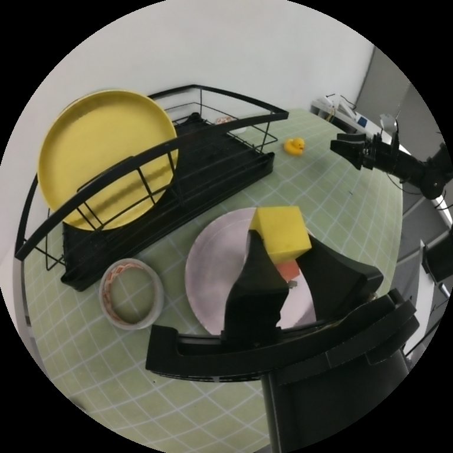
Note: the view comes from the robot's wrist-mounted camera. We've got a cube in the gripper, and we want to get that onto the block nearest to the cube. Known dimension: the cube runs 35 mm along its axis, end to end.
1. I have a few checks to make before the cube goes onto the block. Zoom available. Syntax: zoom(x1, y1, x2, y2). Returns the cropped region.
zoom(210, 200, 320, 310)
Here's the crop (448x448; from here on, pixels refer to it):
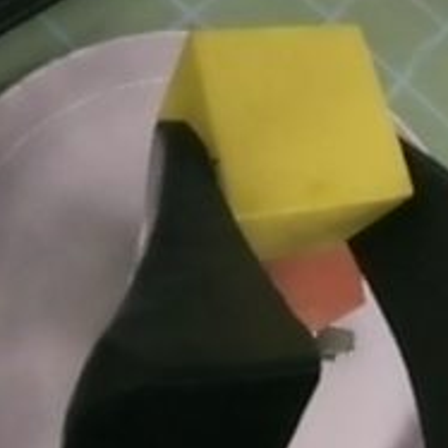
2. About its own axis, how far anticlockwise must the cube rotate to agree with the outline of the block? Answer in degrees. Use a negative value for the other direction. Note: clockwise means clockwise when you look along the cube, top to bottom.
-5
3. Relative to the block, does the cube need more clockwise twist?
Yes.
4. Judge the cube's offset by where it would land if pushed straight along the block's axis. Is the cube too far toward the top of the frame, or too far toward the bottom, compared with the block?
Too far toward the top
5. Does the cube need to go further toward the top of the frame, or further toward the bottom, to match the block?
Further toward the bottom
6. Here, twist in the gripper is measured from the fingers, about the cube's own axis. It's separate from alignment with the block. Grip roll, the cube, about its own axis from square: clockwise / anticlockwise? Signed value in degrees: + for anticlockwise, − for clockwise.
6
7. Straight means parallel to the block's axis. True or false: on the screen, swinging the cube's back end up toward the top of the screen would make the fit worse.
False
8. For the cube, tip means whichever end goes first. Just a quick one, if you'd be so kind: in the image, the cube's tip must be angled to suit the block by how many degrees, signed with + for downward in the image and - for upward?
+3°
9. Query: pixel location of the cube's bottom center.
(245, 183)
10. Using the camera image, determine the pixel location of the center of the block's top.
(287, 236)
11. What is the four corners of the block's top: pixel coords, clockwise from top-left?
(203, 166), (342, 164), (369, 304), (220, 317)
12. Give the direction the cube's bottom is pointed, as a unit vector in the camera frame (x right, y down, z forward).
[-0.05, 0.45, 0.89]
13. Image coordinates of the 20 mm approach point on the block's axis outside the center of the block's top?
(320, 202)
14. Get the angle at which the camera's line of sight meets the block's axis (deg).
28
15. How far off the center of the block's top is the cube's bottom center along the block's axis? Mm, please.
10.6 mm
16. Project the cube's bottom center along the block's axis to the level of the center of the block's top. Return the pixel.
(232, 202)
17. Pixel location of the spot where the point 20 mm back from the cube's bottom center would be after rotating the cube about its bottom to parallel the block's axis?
(274, 139)
